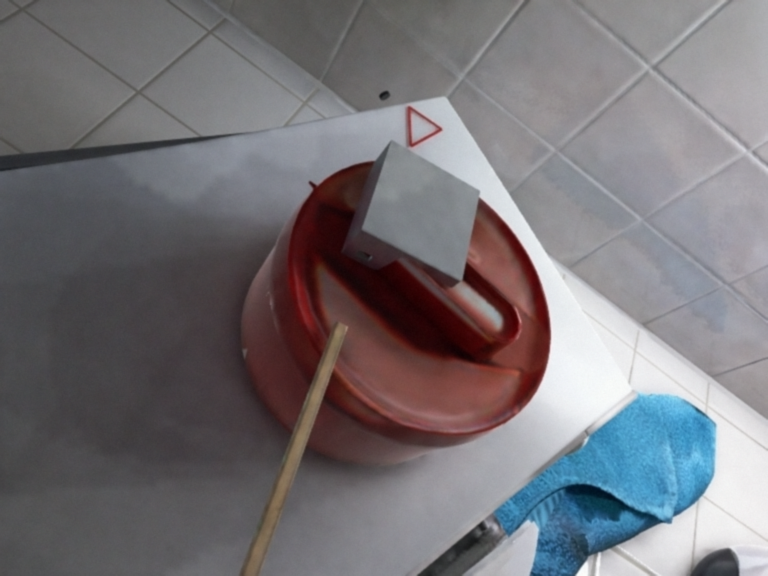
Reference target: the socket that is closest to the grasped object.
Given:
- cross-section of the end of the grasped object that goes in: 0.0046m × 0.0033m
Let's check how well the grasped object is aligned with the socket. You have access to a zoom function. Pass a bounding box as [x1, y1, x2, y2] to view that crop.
[210, 240, 420, 450]
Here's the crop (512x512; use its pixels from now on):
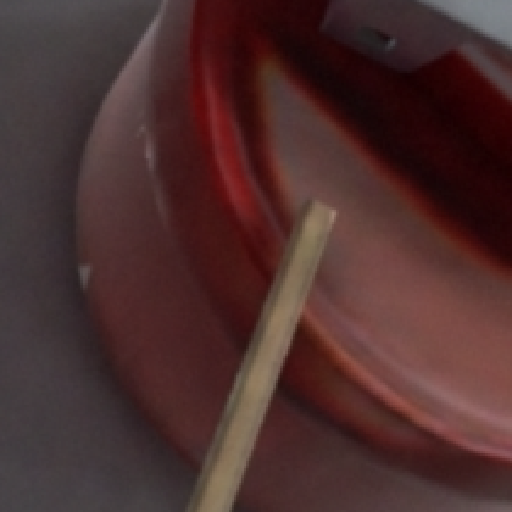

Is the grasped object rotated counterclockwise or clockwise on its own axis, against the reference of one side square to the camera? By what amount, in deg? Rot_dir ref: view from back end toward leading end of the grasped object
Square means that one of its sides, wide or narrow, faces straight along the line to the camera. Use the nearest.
Can't tell exactly from this view: somewhere between 33 degrees clockwise and 0 degrees. I'd look again from closer, or from another side.

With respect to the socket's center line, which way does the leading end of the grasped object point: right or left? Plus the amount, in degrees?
right, 2 degrees

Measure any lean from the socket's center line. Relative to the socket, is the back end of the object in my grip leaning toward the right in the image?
No

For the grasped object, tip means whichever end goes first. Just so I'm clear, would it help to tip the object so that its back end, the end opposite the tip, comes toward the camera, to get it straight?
No

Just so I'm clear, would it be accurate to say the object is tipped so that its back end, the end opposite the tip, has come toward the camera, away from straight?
Yes

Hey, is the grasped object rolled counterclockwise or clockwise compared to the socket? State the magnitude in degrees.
Hard to tell from this view: somewhere between 22 degrees clockwise and 12 degrees counterclockwise. A closer look or another angle would help.

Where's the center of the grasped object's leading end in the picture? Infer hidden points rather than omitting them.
(319, 209)

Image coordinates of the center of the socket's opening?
(374, 39)

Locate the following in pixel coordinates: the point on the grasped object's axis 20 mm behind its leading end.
(277, 325)

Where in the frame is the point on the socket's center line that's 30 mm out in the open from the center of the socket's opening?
(322, 199)

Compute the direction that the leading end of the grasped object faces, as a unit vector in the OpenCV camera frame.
[0.24, -0.74, 0.63]

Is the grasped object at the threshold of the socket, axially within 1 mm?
no

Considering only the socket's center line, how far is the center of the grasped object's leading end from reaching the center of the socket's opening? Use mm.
33 mm

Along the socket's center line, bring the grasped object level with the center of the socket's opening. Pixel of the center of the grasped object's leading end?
(376, 32)

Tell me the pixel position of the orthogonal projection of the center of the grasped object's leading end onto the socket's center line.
(317, 215)
